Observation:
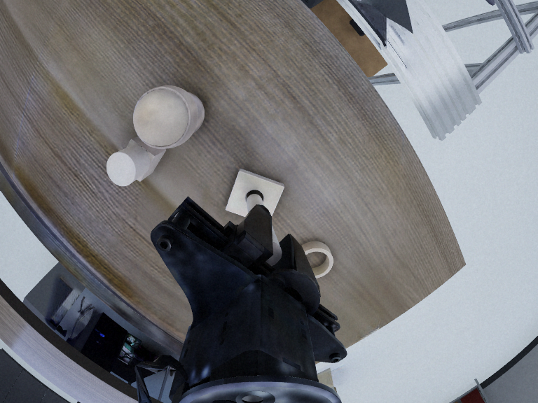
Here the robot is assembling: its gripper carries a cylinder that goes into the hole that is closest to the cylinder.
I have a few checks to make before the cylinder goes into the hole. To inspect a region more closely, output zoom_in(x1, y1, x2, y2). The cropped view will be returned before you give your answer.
zoom_in(210, 160, 310, 260)
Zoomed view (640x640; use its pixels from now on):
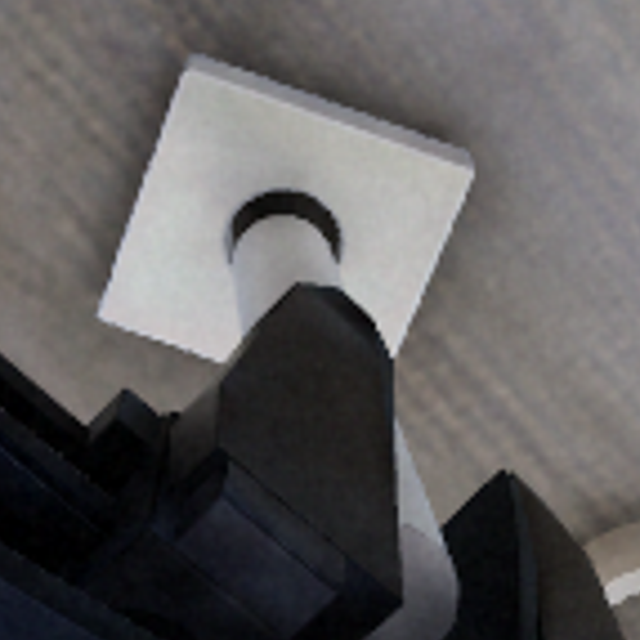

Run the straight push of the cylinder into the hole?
Not yet. Tilt the cylinder's back end 6 deg left and 9 deg away from the camera, pivoting on its leading end. Shift the cylinder 1.7 mm towards the camera. Then push it straight in.

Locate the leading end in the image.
(281, 264)

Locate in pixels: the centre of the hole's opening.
(283, 245)

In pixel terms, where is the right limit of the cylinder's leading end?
(331, 268)

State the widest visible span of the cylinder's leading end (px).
100

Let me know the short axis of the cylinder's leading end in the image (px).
96

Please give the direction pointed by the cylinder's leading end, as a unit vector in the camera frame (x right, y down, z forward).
[-0.13, -0.23, 0.96]

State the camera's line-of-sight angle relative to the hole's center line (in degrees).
21

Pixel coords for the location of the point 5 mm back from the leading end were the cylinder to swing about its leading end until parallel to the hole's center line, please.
(280, 276)

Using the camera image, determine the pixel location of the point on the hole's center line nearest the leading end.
(282, 253)
